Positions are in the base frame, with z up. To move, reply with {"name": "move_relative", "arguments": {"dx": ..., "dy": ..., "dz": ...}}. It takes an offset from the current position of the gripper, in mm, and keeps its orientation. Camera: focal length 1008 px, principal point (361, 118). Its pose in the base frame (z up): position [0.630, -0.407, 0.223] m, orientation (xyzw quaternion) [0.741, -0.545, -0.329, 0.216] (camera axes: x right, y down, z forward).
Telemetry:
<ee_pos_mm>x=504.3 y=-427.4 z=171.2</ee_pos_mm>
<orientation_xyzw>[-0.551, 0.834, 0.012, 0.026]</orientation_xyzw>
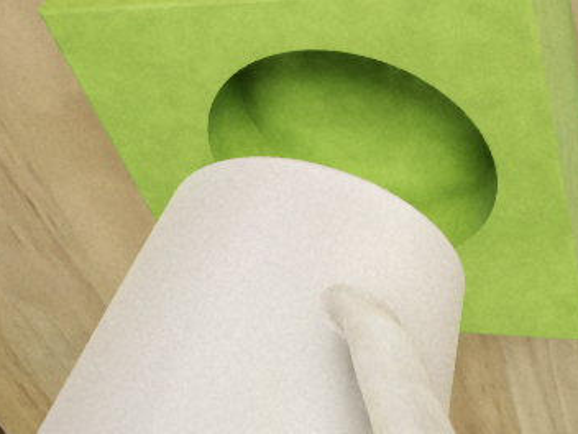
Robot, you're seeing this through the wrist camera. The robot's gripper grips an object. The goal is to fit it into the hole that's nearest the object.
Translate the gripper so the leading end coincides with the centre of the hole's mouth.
{"name": "move_relative", "arguments": {"dx": -0.1, "dy": -0.3, "dz": -26.7}}
